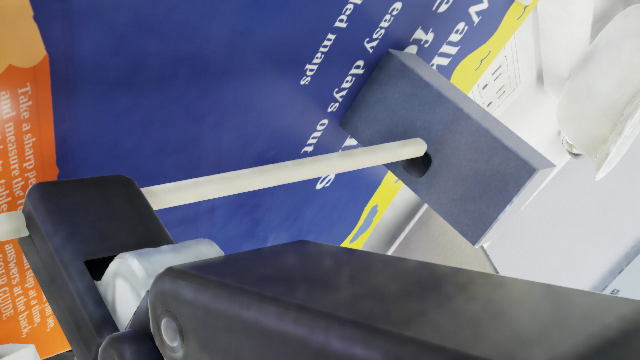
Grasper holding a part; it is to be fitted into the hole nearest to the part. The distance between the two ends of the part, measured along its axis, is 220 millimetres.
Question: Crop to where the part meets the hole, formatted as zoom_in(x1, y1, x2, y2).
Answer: zoom_in(380, 80, 510, 210)
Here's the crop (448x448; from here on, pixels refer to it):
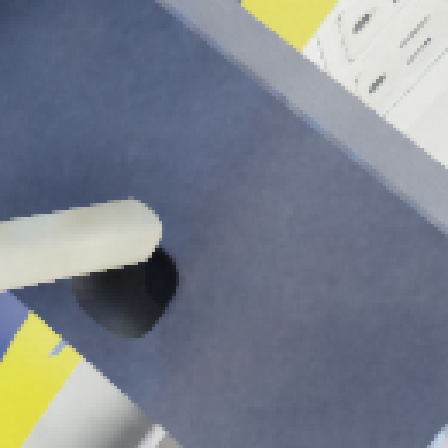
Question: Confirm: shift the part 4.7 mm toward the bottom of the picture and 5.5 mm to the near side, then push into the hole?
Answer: No. That move goes the wrong way. Tilt the part's rear end 3 degrees toward the top of the picture and 10 degrees to the near side, pivoting on its leading end. Move the part 4.7 mm toward the bottom of the picture and 5.5 mm to the far side. Then push it straight in.
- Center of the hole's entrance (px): (124, 281)
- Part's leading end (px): (137, 230)
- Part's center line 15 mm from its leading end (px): (41, 248)
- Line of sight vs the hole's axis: 25 degrees
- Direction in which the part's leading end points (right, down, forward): [0.67, -0.14, 0.73]
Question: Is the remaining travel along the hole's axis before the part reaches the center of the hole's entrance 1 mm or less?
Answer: No
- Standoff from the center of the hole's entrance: 7.9 mm
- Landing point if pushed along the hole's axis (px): (172, 227)
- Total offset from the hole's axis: 7.3 mm
